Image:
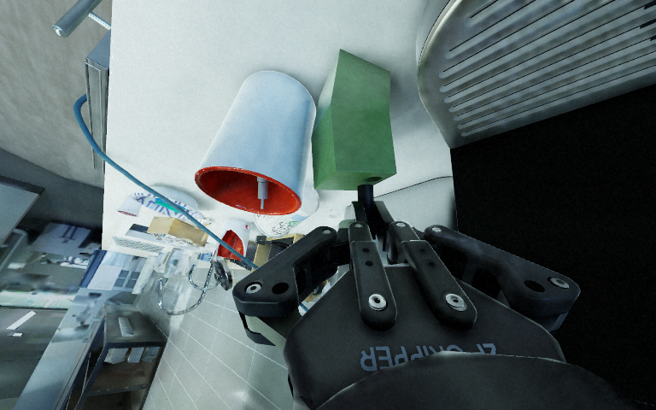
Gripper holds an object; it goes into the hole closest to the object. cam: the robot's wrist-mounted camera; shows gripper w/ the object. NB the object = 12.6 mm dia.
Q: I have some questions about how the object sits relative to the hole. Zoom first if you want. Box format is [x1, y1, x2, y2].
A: [320, 130, 420, 230]
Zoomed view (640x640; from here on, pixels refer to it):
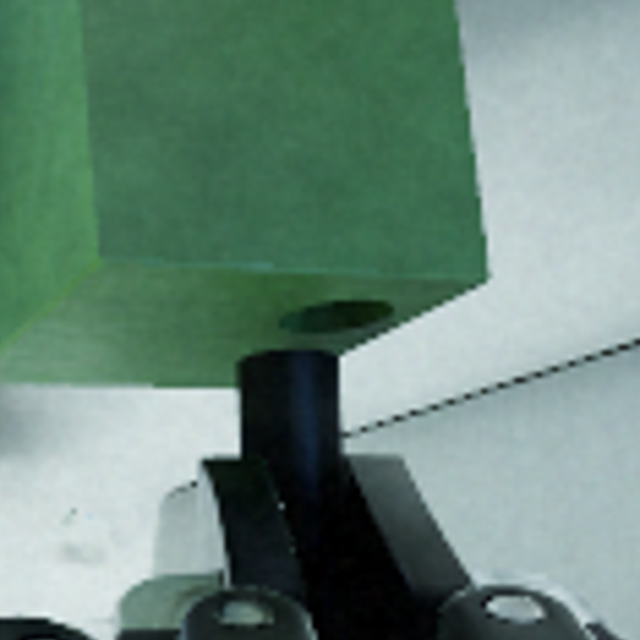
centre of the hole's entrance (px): (335, 317)
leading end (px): (287, 360)
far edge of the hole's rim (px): (336, 331)
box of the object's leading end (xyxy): [236, 347, 339, 372]
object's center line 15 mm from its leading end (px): (292, 480)
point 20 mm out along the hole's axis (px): (353, 482)
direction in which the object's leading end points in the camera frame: [-0.01, -0.99, 0.15]
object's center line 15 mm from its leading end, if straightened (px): (299, 479)
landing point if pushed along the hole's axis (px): (284, 335)
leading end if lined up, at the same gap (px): (338, 343)

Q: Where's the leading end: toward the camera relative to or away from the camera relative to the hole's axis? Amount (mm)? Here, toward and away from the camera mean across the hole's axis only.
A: Can't tell exactly from this view: probably between 2.0 mm away and 13.0 mm away. I'd look again from closer, or from another side.
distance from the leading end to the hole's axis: 8.2 mm
